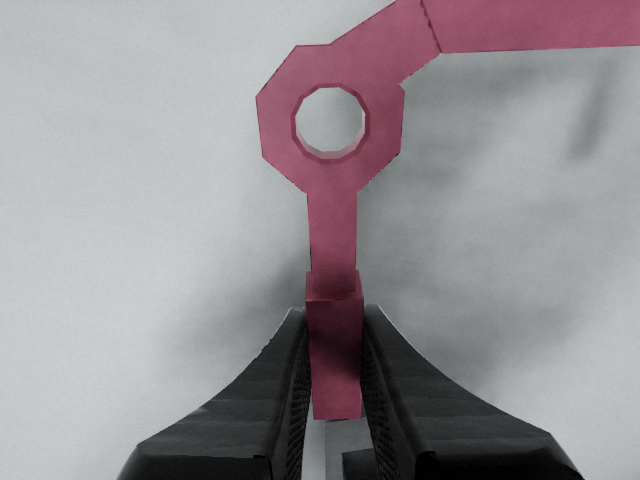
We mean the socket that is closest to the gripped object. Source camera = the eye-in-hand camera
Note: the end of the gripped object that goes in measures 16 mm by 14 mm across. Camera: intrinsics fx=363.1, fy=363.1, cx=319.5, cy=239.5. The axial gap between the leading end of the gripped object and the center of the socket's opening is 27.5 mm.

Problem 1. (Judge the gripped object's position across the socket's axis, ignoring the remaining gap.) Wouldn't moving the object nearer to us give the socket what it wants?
Yes
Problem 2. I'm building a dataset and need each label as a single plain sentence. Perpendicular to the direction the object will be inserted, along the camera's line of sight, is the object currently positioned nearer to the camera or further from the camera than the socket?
It is positioned further from the camera.
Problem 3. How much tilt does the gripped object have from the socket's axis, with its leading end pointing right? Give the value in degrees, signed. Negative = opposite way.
-6.6
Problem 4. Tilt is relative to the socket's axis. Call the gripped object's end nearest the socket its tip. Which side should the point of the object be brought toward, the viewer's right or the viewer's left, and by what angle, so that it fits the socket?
The viewer's right, 6.6°
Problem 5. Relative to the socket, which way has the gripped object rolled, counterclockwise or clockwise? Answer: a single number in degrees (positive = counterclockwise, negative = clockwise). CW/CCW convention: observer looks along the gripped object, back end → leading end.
-1.9
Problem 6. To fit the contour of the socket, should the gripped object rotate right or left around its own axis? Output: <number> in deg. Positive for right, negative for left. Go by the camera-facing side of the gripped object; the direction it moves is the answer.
1.9
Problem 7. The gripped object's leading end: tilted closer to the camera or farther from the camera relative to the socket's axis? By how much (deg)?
18.4° farther
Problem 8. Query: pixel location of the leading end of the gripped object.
[336, 401]
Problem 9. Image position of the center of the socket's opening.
[364, 464]
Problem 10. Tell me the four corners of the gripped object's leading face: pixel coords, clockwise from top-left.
[313, 385], [356, 384], [360, 419], [313, 420]
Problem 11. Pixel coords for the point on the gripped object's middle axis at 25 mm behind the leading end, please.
[335, 351]
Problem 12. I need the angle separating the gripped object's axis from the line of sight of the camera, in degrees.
36.3
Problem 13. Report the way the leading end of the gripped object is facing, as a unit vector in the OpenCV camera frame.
[0.04, 0.87, 0.50]
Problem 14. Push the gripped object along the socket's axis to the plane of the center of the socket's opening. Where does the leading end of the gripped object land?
[348, 466]
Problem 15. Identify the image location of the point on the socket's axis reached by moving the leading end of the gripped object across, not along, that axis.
[353, 399]
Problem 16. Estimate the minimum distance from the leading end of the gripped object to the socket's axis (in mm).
6.1
